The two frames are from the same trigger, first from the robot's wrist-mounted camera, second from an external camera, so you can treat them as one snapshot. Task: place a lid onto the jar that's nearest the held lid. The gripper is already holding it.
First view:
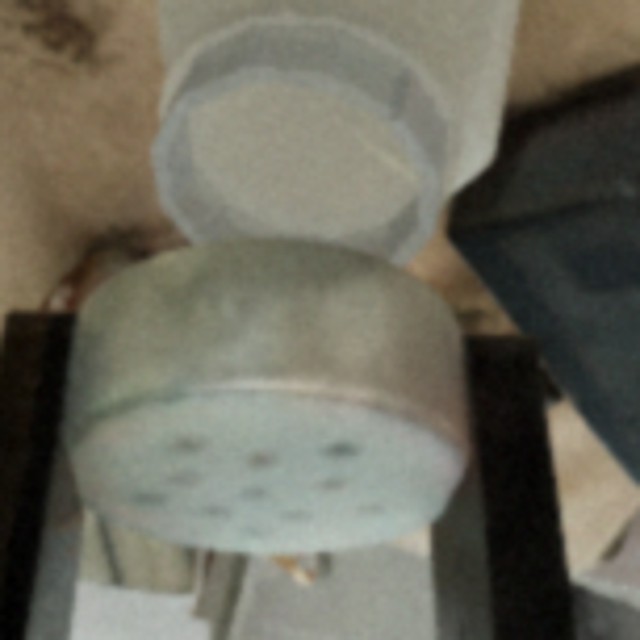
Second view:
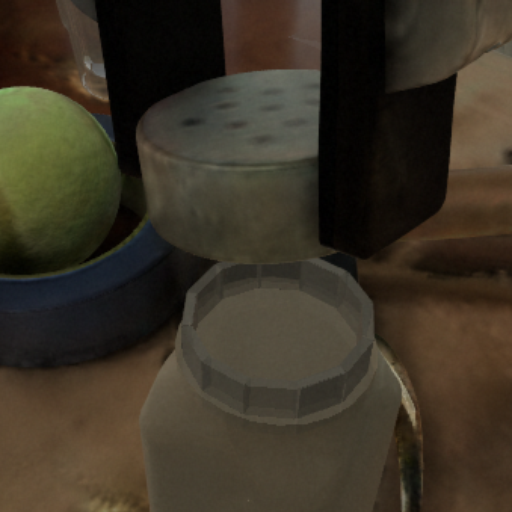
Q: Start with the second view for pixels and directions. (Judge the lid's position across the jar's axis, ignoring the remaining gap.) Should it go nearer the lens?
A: Yes
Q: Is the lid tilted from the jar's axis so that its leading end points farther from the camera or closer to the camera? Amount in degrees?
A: 12° closer
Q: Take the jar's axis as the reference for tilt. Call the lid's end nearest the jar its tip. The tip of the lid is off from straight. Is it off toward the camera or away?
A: toward
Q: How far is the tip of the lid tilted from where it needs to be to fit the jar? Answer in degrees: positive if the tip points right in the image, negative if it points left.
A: +6°
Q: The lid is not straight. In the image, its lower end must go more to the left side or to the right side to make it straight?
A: left
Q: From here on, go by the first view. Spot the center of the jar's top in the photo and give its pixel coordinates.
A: (290, 192)
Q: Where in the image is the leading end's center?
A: (261, 351)
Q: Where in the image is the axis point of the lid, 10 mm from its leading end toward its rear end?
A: (260, 435)
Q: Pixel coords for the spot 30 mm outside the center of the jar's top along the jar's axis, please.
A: (228, 387)
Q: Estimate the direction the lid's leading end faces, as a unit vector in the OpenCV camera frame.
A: [0.06, -0.86, 0.50]
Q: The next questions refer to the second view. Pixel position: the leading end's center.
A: (273, 204)
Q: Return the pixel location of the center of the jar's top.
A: (277, 314)
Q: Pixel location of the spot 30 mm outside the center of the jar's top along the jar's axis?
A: (287, 183)
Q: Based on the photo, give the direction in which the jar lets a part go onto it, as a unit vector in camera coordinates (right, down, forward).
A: [0.05, 0.65, 0.76]
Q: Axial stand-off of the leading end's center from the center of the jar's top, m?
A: 0.025 m
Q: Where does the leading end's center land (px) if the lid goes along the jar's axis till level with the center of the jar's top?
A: (266, 309)
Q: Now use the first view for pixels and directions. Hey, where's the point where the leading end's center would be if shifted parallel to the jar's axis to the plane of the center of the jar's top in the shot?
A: (309, 194)
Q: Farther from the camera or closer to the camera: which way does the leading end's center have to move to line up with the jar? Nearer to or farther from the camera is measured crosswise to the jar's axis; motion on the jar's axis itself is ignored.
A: Farther
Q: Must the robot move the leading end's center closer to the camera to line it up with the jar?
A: No
